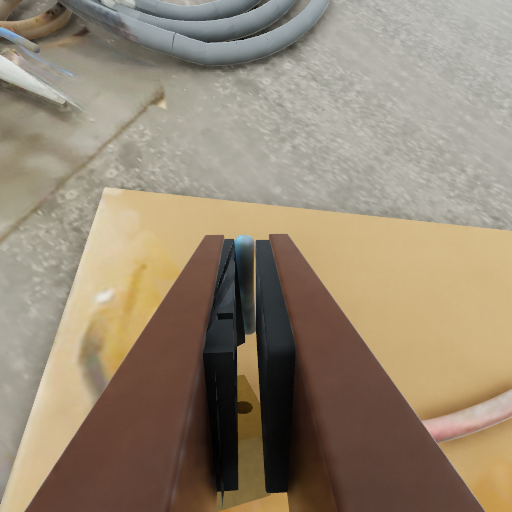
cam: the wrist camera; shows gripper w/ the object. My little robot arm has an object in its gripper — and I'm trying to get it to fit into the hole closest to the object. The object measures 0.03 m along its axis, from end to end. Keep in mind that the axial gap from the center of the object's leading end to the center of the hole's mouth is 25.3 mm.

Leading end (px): (248, 331)
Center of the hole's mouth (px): (243, 407)
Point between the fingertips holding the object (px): (247, 289)
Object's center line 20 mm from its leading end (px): (245, 273)
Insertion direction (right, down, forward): [-0.08, 0.98, 0.17]
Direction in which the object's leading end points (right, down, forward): [0.02, 0.85, 0.53]
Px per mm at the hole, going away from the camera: 2.3
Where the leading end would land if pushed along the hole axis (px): (242, 411)

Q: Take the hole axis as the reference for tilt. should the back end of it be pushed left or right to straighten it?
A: right

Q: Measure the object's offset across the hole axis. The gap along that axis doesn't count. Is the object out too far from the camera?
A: No

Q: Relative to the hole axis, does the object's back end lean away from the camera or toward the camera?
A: Toward

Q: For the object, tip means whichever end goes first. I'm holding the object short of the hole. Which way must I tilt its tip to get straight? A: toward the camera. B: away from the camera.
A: A
